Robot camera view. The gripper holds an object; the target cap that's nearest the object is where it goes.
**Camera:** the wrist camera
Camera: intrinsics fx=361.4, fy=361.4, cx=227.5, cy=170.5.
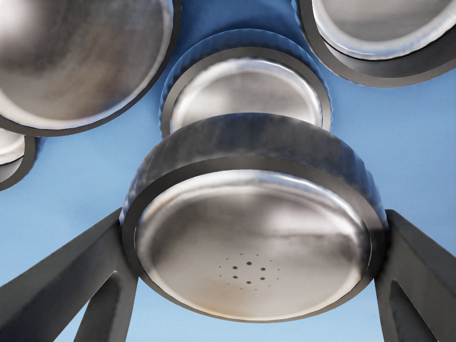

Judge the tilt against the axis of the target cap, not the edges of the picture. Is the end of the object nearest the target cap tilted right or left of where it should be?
right
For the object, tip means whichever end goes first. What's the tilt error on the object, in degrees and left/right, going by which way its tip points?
6° right
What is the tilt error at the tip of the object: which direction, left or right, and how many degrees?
Right, 6°
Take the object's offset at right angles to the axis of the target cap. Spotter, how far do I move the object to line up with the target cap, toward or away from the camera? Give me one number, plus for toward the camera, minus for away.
-0.6 mm
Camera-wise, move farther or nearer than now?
Farther
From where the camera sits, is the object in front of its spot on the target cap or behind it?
in front
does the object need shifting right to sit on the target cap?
yes
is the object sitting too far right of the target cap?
no
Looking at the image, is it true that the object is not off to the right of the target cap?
Yes
